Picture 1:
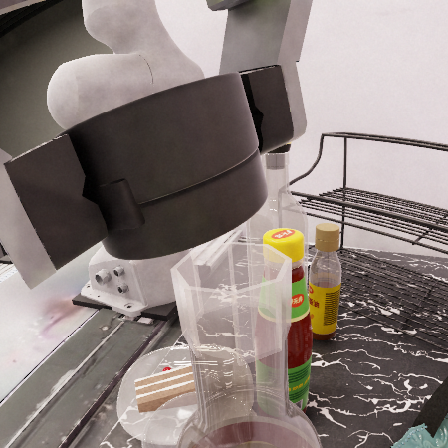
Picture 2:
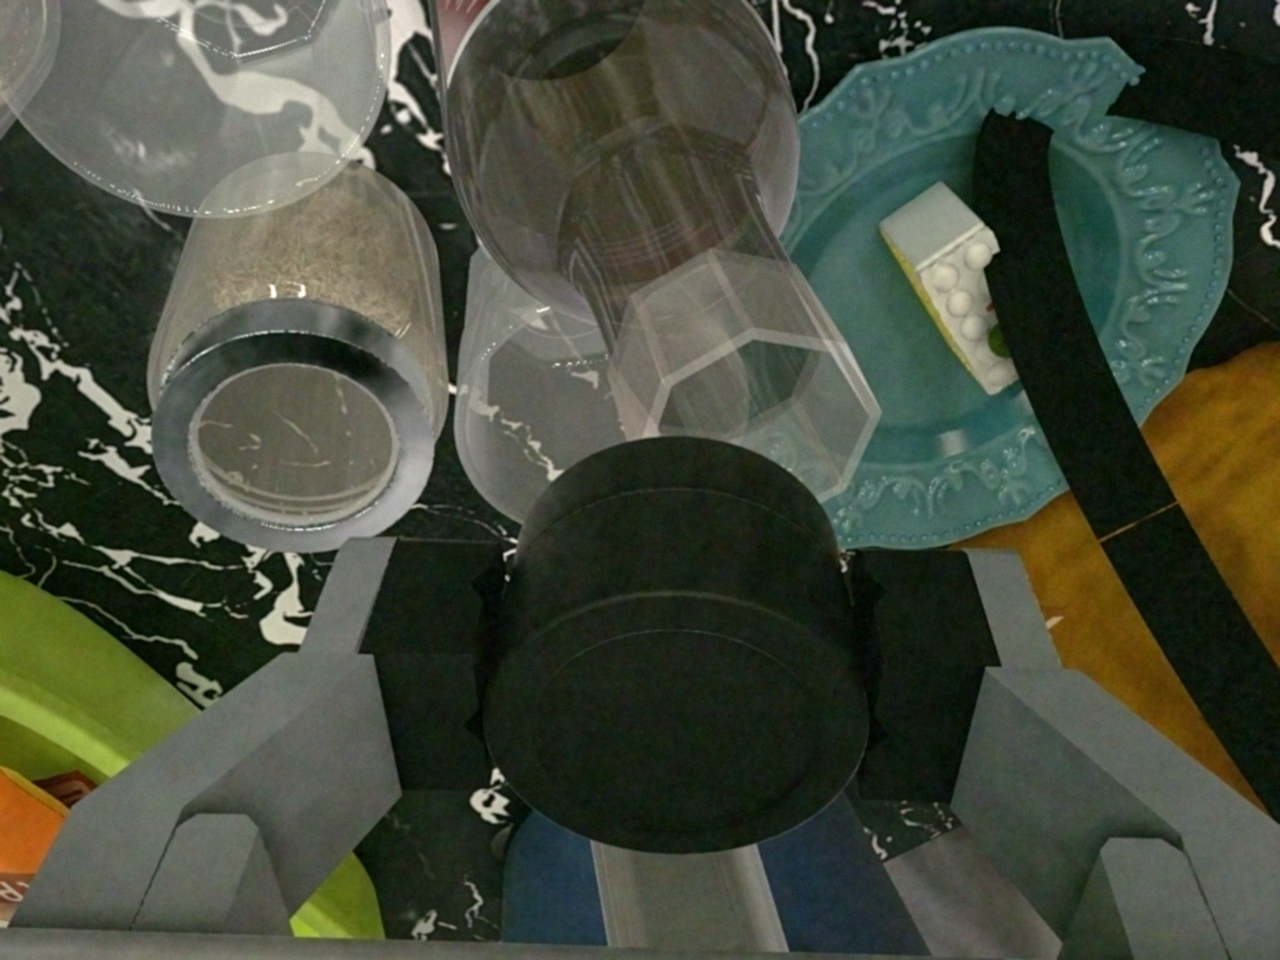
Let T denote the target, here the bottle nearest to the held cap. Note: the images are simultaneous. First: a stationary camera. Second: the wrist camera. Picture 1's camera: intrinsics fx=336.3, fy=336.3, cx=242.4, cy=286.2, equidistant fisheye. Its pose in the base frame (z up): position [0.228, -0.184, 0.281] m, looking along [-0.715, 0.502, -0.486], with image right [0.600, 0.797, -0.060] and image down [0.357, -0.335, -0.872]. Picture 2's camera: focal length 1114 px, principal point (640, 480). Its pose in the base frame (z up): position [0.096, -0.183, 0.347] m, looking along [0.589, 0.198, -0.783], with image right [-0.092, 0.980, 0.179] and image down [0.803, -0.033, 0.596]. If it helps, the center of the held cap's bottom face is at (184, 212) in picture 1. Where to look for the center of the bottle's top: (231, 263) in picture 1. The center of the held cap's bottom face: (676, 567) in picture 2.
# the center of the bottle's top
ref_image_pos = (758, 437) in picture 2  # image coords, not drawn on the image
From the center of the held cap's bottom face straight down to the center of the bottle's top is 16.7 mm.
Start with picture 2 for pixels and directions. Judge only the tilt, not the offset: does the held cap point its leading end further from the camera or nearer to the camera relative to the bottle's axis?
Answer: Further
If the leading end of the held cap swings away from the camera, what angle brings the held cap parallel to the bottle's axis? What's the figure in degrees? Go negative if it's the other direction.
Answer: -6
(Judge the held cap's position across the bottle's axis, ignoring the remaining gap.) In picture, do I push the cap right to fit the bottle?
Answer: Yes
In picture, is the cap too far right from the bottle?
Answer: No
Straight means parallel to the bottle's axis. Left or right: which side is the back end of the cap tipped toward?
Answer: Left
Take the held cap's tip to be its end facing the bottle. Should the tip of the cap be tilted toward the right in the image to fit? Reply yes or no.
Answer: no
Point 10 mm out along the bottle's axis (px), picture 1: (227, 224)
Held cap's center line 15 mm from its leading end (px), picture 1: (158, 139)
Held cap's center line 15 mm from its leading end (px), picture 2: (675, 671)
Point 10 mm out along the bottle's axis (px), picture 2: (783, 490)
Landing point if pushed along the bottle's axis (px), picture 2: (647, 472)
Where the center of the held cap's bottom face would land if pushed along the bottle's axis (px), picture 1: (194, 288)
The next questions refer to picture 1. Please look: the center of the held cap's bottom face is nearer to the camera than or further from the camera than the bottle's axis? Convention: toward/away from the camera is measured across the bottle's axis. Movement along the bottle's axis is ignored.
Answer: Nearer
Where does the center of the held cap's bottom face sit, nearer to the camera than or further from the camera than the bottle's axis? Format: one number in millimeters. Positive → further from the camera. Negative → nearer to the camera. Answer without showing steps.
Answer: -10.2
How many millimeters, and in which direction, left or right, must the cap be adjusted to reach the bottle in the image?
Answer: 8.8 mm, right
